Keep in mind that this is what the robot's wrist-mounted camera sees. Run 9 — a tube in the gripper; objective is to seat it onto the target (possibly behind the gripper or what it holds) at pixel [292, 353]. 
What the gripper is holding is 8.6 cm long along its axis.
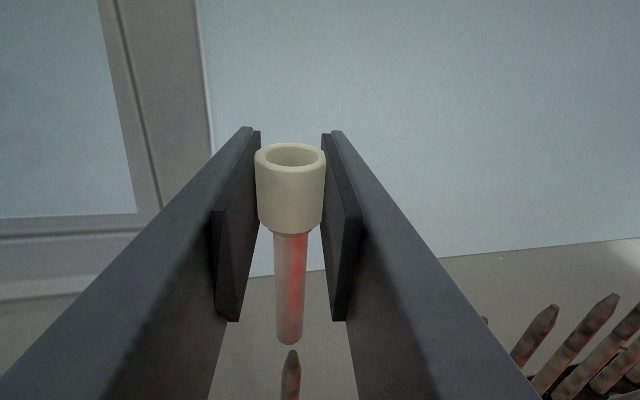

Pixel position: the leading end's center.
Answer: (289, 332)
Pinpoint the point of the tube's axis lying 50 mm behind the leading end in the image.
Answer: (290, 249)
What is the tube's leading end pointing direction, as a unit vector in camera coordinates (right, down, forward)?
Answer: [-0.07, 0.85, 0.52]
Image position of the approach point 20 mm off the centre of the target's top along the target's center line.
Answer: (295, 323)
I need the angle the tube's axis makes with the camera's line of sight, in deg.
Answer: 32°
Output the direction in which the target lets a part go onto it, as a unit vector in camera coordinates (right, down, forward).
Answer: [-0.09, 0.88, 0.47]
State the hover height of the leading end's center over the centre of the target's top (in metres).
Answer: 0.002 m
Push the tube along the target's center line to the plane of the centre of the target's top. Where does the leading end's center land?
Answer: (289, 334)
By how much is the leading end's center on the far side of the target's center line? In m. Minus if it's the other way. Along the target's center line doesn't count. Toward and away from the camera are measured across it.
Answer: 0.009
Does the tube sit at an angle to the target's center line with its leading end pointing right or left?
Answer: right
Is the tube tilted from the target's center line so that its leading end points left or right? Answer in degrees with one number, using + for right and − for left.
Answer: 2
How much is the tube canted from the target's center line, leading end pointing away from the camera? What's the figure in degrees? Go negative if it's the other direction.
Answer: 3
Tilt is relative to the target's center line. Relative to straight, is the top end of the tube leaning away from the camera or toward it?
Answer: It leans 3 degrees toward the camera.
